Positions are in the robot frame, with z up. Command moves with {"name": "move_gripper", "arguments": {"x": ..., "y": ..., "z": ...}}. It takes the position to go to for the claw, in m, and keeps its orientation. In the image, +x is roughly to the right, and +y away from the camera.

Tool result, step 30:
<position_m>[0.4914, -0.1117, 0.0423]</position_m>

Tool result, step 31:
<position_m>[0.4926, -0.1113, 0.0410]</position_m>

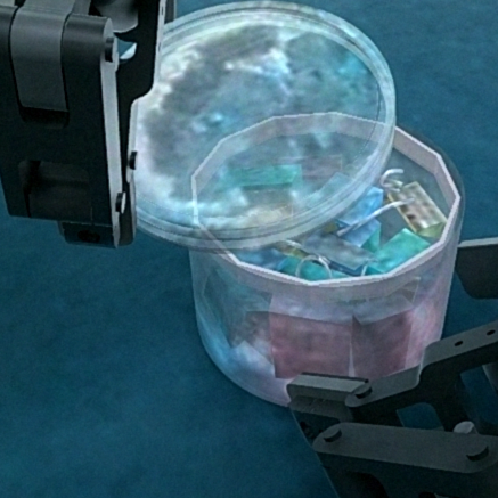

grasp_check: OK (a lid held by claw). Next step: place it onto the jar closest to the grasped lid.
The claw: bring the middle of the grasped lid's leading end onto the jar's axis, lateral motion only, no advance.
{"name": "move_gripper", "arguments": {"x": 0.5182, "y": -0.1232, "z": 0.0410}}
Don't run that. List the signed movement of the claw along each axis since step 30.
[0.0012, 0.0004, -0.0013]
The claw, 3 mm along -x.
{"name": "move_gripper", "arguments": {"x": 0.4896, "y": -0.1113, "z": 0.0410}}
